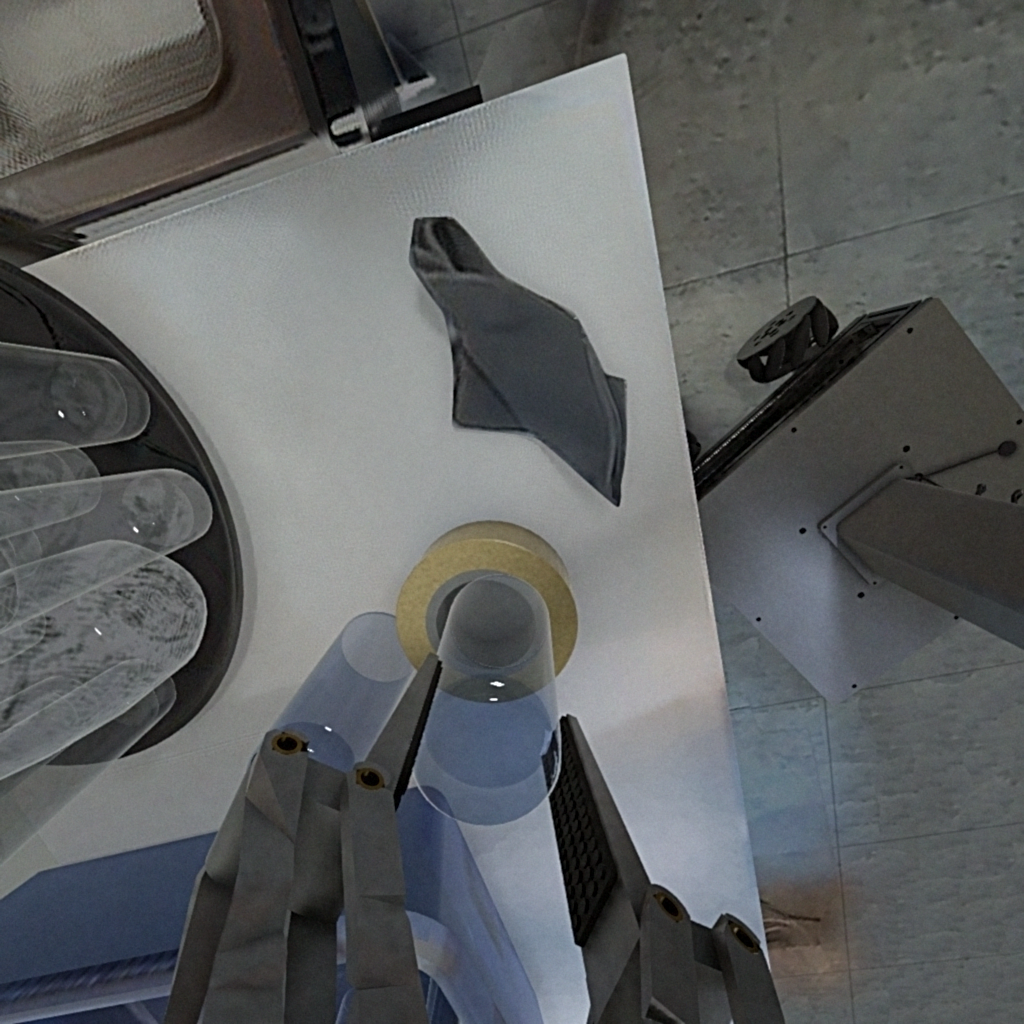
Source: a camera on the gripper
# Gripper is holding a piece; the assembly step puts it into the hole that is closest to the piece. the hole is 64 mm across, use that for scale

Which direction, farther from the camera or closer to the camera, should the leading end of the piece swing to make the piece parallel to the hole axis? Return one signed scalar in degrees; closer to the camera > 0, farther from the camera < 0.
+7

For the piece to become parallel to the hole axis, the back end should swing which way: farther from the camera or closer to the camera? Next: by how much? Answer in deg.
7° farther

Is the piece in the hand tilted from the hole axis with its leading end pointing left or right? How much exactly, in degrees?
1° left

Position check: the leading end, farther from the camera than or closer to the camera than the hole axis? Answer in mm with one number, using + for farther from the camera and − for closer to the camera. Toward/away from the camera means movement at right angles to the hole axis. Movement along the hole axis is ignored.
-7.0

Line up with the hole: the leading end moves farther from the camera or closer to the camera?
Farther

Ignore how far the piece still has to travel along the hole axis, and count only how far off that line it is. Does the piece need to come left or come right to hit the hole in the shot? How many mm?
Left, 7.9 mm
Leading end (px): (499, 621)
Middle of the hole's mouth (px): (485, 626)
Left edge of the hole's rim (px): (436, 616)
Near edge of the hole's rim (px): (494, 580)
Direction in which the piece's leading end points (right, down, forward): [0.01, -0.15, 0.99]
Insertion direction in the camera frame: [0.05, -0.26, 0.96]
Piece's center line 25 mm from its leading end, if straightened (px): (495, 644)
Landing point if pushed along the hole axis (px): (499, 618)
